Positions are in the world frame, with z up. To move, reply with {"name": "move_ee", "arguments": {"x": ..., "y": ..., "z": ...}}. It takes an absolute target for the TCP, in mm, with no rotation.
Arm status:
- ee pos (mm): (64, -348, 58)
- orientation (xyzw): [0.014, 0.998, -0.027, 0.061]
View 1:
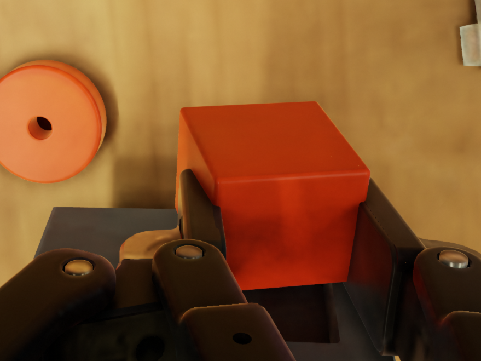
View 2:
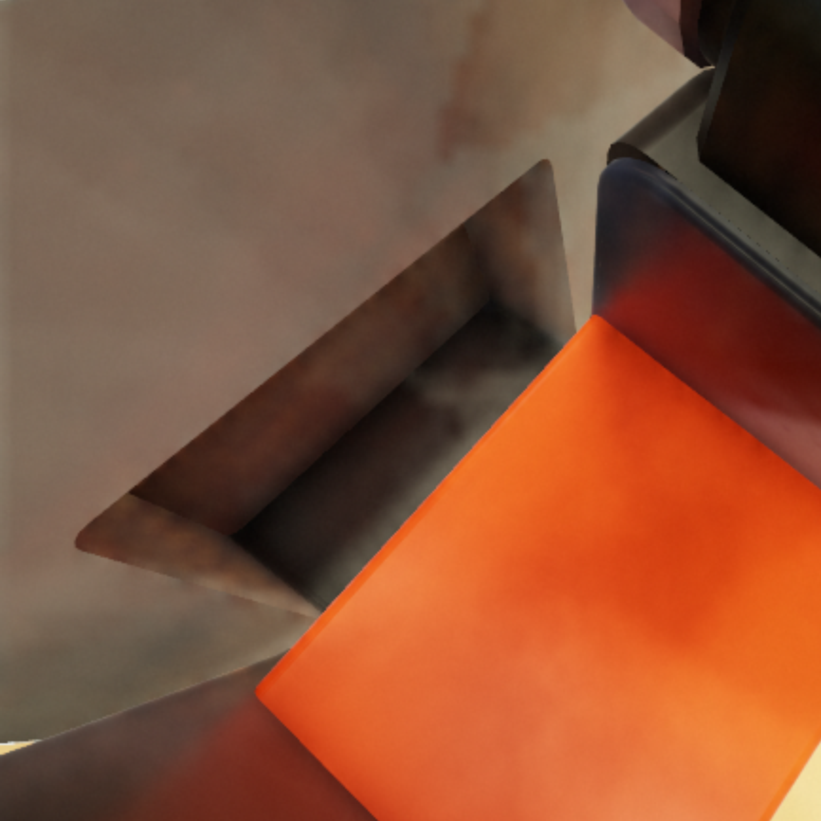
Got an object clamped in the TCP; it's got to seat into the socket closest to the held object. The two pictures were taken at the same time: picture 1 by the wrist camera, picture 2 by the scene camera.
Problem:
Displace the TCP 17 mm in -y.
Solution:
{"name": "move_ee", "arguments": {"x": 64, "y": -365, "z": 58}}
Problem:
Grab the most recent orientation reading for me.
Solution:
[0.014, 0.998, -0.027, 0.061]
